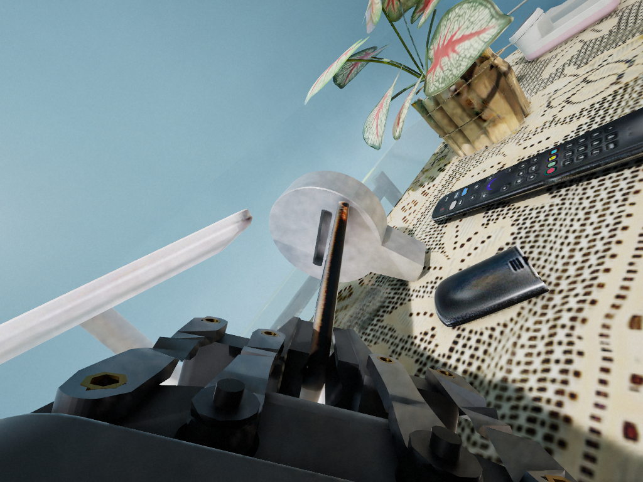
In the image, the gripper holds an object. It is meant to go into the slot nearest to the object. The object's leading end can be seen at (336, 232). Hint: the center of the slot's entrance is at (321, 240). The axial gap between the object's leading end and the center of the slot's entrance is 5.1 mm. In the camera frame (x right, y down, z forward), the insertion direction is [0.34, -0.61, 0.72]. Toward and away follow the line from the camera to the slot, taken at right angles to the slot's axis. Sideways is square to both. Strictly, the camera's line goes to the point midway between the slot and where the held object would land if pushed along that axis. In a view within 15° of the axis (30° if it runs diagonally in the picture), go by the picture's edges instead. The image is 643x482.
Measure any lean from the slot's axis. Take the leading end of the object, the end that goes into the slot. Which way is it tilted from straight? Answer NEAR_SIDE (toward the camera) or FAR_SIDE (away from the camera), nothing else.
FAR_SIDE
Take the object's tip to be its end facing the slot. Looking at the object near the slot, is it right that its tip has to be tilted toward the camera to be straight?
Yes
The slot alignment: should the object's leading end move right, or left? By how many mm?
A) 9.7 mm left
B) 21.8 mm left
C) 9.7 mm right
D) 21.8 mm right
A
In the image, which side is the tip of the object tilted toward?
Left
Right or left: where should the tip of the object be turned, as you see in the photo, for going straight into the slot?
right
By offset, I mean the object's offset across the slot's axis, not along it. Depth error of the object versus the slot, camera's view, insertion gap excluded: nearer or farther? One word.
nearer
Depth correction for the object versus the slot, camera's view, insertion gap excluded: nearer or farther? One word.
farther
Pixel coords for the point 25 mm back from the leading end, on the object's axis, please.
(333, 247)
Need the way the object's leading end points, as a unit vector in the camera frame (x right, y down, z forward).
[0.15, -0.59, 0.79]
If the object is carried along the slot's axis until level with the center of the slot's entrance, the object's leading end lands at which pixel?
(338, 229)
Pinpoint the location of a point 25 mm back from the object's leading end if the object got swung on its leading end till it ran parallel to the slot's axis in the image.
(328, 248)
